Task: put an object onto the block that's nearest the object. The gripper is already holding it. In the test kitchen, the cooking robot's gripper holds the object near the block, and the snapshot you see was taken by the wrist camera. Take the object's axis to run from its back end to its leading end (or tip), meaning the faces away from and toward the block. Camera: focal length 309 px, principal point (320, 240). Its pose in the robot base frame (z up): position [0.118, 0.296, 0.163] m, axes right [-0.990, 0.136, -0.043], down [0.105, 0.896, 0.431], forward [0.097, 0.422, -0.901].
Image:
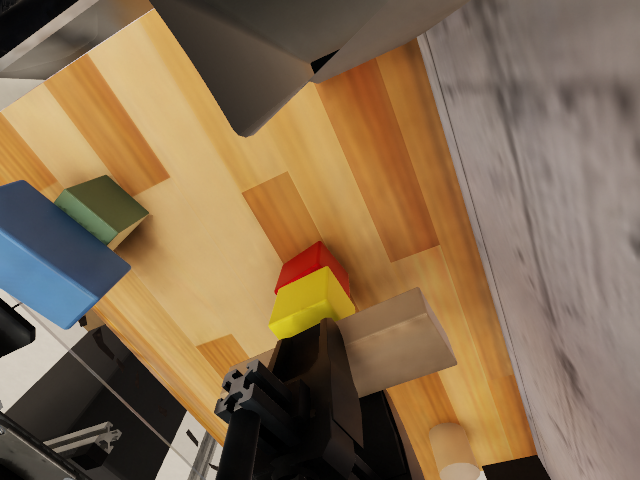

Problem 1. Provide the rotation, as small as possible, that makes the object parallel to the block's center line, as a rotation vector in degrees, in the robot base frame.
[5, 0, 0]

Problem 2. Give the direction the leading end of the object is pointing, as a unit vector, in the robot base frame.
[0.00, -0.08, -1.00]

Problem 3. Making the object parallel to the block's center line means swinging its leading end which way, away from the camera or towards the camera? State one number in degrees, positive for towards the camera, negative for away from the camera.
-4

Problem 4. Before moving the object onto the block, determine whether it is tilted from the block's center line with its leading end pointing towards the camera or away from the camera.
Towards

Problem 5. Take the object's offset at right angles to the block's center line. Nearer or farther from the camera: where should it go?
nearer

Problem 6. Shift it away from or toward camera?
Toward

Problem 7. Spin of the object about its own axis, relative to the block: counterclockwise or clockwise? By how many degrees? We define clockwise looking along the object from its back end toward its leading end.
Counterclockwise, 1 deg

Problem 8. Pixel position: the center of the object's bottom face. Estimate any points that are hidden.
(332, 351)

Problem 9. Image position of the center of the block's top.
(313, 337)

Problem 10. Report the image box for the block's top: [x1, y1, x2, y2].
[265, 299, 359, 370]

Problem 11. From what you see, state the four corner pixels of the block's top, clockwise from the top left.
(265, 327), (325, 299), (359, 347), (302, 370)

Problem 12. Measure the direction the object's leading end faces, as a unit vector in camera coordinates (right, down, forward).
[0.03, -0.50, 0.86]

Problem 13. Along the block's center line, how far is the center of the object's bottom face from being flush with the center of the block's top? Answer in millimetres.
5.6 mm

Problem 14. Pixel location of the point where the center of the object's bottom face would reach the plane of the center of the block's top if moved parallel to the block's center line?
(332, 341)
